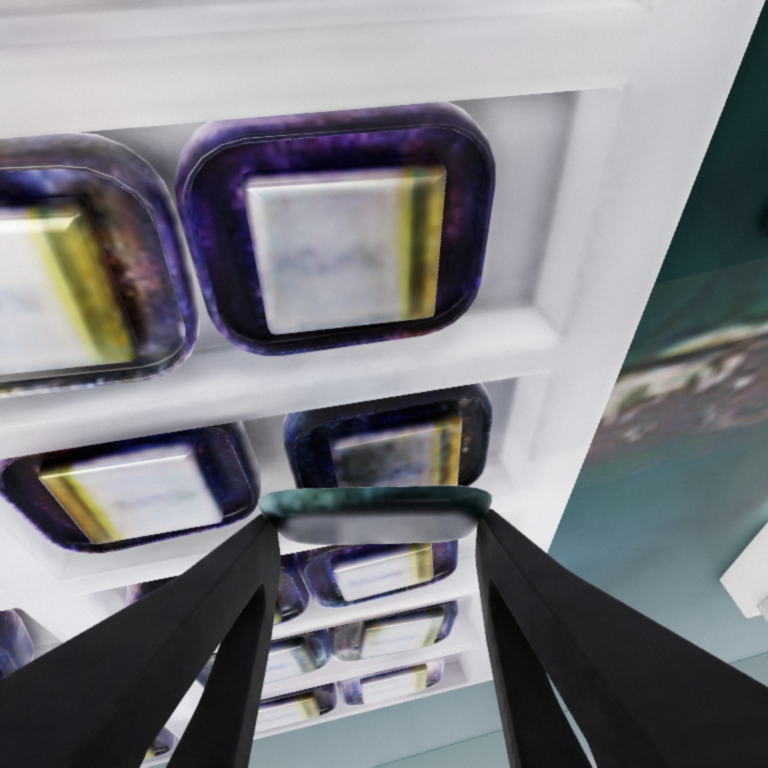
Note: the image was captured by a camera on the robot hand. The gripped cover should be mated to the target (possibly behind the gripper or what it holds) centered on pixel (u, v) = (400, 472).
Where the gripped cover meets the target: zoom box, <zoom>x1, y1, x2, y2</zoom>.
<zoom>130, 260, 570, 700</zoom>
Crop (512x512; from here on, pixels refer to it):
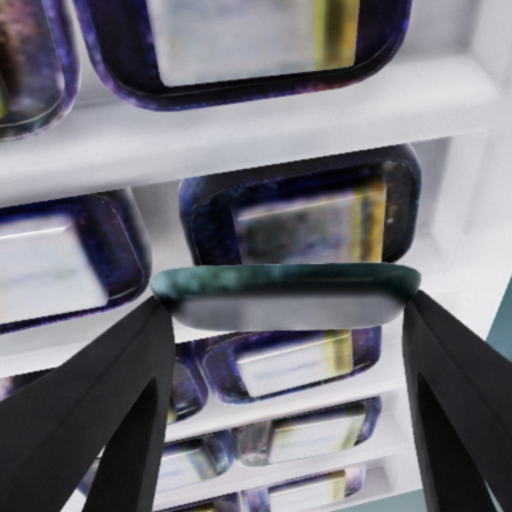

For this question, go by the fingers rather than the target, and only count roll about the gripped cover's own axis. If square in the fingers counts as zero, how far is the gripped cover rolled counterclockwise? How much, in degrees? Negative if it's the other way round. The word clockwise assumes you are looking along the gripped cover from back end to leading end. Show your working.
Across its leading end, its midline runs from (161, 295) to (412, 290)
Square in the fingers, that would run from (161, 295) to (412, 289)
So it's rolled about 0°
So: 0

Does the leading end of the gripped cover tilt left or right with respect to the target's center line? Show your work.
Leading end at (286, 292)
10 mm back along its center line: (287, 349)
If it were straight, that would be at (298, 342)
The difference has a component of 13.3 px left
At about 5.75 px/mm, that's 13.3 / 5.75 = 2.3 mm
Its back end leans asin(2.3 / 10) = 13° that way, so its leading end points right
So: right

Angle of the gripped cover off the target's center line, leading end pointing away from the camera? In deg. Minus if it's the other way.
-18

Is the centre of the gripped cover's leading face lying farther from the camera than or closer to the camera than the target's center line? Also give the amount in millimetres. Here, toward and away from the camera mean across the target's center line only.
2.1 mm closer

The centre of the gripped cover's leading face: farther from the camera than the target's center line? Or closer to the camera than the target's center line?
closer
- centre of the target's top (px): (315, 247)
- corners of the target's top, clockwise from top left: (233, 220), (390, 188), (382, 270), (249, 299)
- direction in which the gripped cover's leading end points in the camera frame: [-0.02, -0.89, 0.45]
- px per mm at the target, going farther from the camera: 2.9
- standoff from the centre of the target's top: 9.4 mm
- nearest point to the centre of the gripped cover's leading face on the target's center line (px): (327, 287)
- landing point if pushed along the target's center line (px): (277, 251)
